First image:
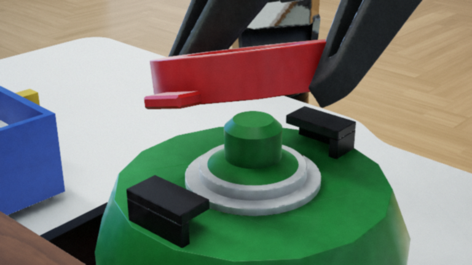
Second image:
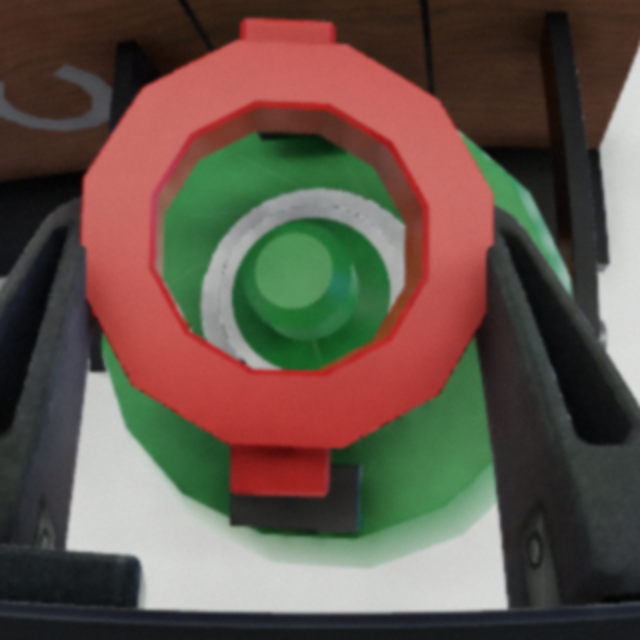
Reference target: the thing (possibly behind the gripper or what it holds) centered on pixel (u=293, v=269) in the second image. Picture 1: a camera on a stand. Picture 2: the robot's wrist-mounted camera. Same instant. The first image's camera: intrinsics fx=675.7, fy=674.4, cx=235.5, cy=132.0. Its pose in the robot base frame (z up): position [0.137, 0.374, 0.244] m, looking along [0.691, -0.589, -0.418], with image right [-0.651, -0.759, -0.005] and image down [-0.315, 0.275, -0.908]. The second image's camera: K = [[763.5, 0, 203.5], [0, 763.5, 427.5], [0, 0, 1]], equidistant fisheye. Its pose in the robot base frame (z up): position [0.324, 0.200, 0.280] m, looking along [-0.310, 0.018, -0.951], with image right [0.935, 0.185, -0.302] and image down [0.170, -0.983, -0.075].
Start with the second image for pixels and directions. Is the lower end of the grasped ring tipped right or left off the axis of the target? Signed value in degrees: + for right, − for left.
-15
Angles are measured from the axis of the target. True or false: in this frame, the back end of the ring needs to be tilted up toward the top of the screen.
True
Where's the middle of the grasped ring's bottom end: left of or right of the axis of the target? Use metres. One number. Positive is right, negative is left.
0.001
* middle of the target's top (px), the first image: (252, 118)
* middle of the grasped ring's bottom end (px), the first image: (250, 90)
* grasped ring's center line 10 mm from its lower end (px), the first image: (247, 61)
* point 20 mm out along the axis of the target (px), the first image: (253, 63)
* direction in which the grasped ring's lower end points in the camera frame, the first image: [0.11, 0.98, 0.14]
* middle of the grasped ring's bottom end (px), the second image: (285, 249)
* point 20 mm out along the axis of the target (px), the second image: (268, 234)
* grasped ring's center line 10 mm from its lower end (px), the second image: (289, 238)
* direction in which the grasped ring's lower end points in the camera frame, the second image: [0.04, -0.08, 1.00]
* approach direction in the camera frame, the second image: [0.30, 0.07, 0.95]
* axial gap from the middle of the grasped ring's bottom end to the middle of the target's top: 0.010 m
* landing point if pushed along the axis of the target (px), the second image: (296, 266)
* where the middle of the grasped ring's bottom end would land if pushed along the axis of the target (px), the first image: (250, 119)
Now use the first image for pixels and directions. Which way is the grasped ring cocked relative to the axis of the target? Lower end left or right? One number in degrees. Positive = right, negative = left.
7
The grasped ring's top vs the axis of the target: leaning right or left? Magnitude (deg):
left, 7°
